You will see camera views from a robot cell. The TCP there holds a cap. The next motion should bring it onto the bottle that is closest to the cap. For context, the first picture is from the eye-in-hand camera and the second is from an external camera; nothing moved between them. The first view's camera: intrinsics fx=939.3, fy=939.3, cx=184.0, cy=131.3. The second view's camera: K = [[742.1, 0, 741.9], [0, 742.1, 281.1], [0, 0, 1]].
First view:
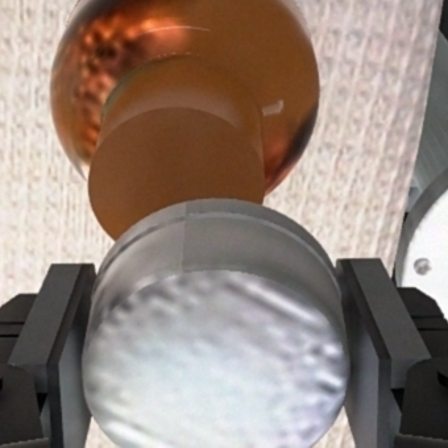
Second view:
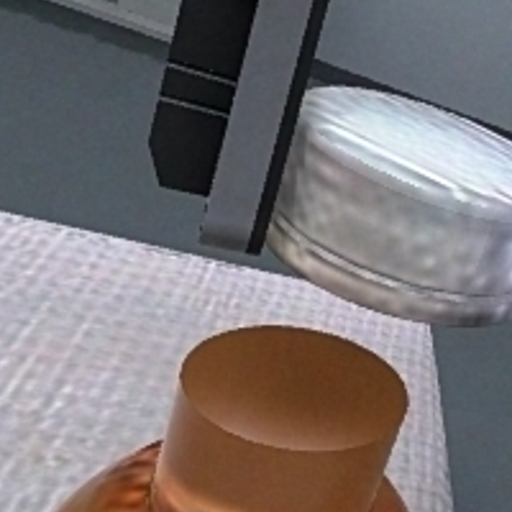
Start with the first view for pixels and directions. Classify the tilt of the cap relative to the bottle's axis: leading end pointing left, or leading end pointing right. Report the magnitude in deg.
0 degrees
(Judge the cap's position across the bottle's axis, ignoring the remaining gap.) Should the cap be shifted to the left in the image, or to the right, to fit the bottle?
It should be shifted to the left.
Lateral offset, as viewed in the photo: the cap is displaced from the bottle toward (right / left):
Right
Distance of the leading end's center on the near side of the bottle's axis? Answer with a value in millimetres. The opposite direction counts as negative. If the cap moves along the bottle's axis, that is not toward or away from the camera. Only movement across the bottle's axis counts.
-5.5
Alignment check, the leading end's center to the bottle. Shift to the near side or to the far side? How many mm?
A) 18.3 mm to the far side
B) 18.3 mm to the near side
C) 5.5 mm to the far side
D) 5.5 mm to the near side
D
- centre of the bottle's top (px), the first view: [176, 188]
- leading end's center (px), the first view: [216, 306]
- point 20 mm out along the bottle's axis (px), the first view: [175, 244]
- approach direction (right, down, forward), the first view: [0.01, -0.42, 0.91]
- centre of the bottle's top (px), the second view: [303, 383]
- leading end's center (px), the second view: [408, 254]
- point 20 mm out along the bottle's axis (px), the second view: [339, 284]
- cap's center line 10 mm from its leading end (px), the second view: [428, 198]
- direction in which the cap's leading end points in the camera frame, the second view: [-0.45, 0.84, 0.29]
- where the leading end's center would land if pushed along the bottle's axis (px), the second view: [348, 408]
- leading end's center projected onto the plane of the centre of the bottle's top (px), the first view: [212, 213]
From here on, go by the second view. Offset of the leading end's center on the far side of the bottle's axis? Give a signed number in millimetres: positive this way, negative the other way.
-4.1
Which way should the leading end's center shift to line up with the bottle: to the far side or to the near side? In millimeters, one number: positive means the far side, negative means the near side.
+4.1
